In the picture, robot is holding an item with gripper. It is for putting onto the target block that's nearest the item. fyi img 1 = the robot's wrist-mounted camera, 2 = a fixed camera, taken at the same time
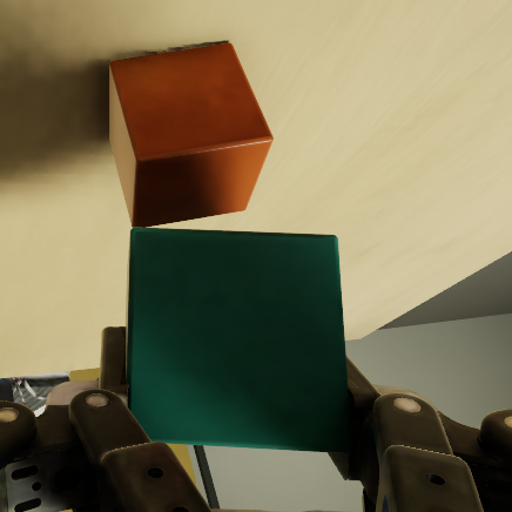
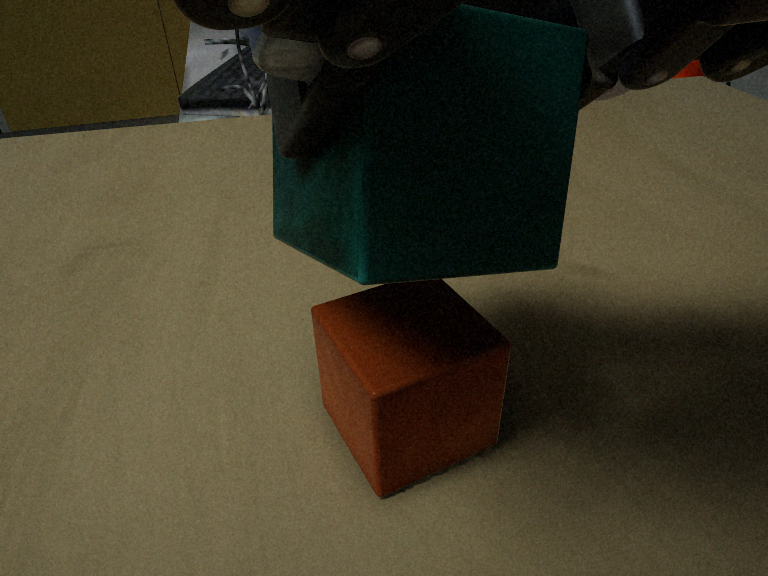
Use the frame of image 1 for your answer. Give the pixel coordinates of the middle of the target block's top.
(197, 189)
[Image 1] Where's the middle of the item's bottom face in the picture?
(217, 250)
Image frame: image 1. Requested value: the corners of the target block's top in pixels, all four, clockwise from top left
(136, 160), (277, 137), (247, 212), (131, 231)
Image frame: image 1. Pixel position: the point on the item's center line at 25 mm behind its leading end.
(217, 339)
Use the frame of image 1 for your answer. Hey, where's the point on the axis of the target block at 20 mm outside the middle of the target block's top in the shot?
(216, 246)
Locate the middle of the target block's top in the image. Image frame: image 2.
(406, 322)
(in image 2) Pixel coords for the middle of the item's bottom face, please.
(406, 253)
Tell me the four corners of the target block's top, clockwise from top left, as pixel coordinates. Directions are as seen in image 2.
(308, 305), (432, 266), (514, 342), (370, 397)
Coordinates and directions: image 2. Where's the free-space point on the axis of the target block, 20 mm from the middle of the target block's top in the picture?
(406, 257)
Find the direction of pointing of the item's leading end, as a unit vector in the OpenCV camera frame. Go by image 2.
[-0.06, 0.96, 0.26]
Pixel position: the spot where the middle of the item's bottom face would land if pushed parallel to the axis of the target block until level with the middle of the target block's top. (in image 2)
(406, 322)
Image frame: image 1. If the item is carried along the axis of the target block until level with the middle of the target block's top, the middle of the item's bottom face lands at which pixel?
(197, 189)
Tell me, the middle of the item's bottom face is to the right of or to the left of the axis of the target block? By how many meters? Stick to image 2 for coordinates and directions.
0.0001 m right
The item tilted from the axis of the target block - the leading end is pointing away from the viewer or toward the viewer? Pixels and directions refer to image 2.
toward
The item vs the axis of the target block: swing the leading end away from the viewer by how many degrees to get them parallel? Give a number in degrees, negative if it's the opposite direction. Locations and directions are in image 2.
20
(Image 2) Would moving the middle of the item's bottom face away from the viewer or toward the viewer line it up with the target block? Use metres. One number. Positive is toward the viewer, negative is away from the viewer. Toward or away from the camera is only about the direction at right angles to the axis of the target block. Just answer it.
0.0001
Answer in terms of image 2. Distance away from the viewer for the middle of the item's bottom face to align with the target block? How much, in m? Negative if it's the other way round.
-0.0001
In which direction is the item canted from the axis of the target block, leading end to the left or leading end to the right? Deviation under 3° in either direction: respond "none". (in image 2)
left
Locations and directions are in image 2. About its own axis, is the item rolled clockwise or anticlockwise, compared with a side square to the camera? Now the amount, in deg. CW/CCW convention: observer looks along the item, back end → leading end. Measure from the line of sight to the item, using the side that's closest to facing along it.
32° anticlockwise
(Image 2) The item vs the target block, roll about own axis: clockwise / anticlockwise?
anticlockwise
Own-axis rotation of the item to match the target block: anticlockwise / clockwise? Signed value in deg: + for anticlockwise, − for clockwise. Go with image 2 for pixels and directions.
-2
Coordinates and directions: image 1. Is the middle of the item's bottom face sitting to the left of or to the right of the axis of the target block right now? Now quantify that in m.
0.0001 m left
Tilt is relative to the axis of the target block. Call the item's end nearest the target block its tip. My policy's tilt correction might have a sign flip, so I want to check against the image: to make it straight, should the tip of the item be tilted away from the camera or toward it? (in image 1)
The tip should be tilted away from the camera.
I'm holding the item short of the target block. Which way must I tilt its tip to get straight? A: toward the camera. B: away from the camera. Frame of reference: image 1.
B
